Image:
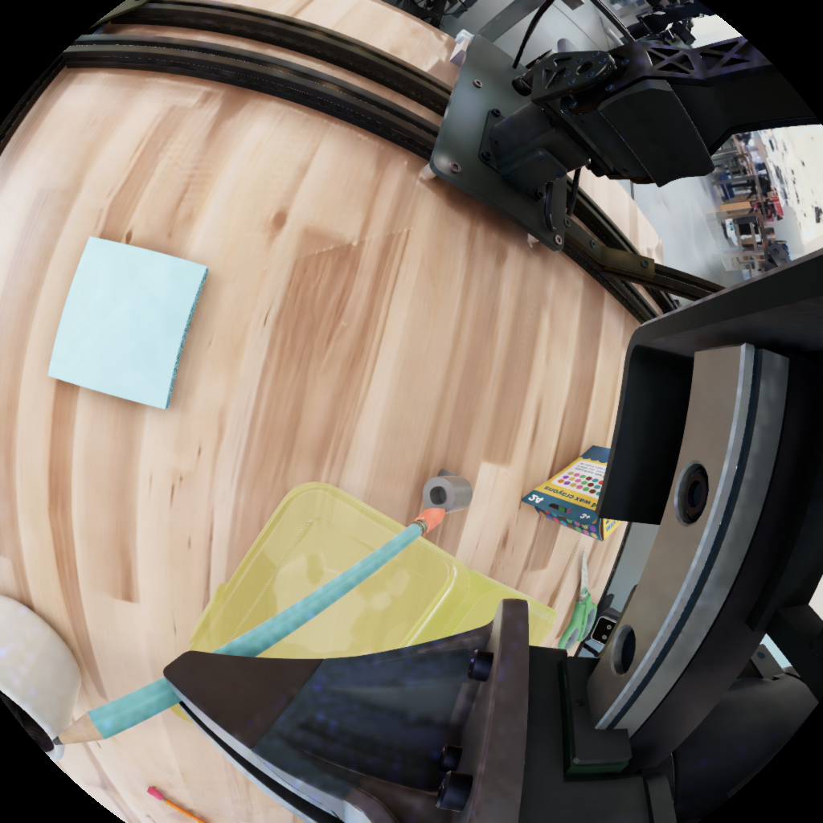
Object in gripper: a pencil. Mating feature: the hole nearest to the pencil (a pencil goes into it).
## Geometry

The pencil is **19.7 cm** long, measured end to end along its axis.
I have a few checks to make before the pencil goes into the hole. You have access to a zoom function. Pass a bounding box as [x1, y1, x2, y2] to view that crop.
[380, 480, 480, 580]
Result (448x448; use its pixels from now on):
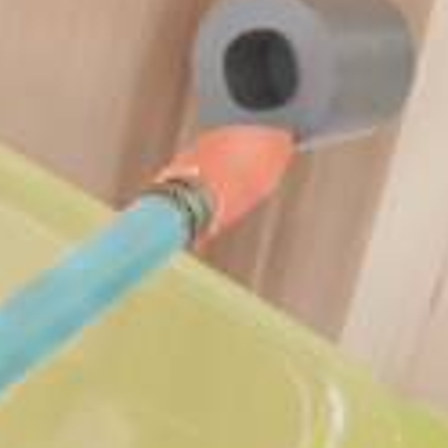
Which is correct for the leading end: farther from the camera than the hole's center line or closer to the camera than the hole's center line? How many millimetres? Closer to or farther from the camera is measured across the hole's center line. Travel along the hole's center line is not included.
2.8 mm closer
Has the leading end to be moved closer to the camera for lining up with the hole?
no
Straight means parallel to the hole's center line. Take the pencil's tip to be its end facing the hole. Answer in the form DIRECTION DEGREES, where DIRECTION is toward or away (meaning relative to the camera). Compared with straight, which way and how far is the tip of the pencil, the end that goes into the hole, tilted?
away 8
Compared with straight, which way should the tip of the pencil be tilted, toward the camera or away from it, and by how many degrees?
Toward the camera, 8°
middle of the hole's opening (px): [260, 70]
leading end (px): [262, 143]
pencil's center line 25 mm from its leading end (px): [177, 209]
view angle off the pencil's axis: 30°
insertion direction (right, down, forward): [0.61, 0.13, 0.78]
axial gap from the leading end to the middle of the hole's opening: 6.3 mm
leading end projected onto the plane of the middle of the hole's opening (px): [288, 137]
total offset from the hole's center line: 10.0 mm
